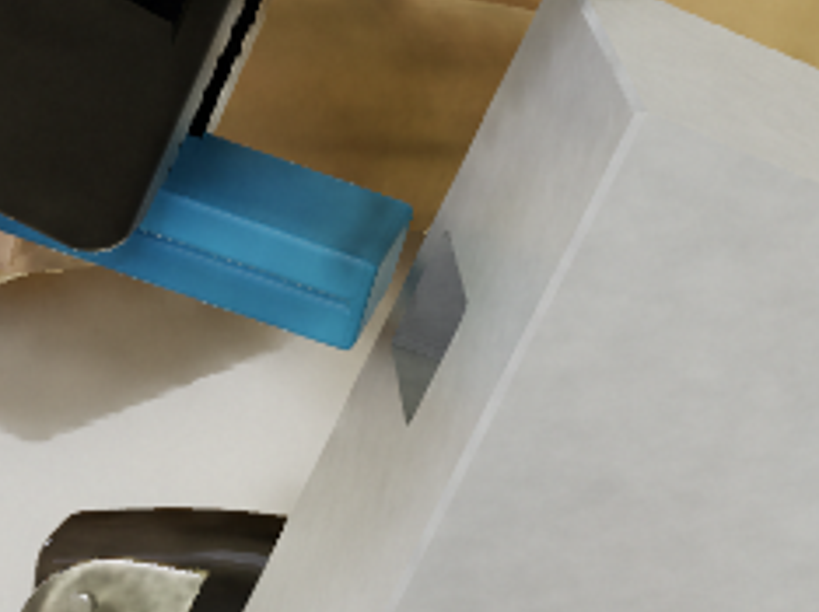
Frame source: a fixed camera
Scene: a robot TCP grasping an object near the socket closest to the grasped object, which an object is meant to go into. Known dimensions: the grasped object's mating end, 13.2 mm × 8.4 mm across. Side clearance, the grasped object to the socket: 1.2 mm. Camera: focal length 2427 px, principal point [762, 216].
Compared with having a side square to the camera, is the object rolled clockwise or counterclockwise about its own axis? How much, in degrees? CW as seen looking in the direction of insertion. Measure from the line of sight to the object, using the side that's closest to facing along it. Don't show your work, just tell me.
27° clockwise

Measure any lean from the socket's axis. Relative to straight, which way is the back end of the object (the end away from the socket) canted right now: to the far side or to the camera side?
Far side

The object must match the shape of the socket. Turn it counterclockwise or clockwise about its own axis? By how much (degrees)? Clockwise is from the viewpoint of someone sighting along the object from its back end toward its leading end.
7° counterclockwise

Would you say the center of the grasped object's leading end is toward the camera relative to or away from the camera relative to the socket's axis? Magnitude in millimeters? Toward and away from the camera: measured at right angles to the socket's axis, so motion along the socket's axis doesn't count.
7 mm away

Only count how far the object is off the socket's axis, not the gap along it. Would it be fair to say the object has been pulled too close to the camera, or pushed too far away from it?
pushed

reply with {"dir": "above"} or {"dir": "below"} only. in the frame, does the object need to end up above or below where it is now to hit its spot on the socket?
{"dir": "below"}

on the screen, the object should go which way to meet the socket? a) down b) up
a

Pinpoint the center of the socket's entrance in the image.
[427, 324]

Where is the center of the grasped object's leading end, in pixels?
[384, 278]

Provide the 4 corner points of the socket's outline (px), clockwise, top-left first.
[447, 225], [468, 306], [407, 430], [390, 341]

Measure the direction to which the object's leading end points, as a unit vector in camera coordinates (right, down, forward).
[0.94, 0.34, 0.05]

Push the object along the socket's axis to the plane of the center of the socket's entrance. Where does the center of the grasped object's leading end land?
[417, 290]
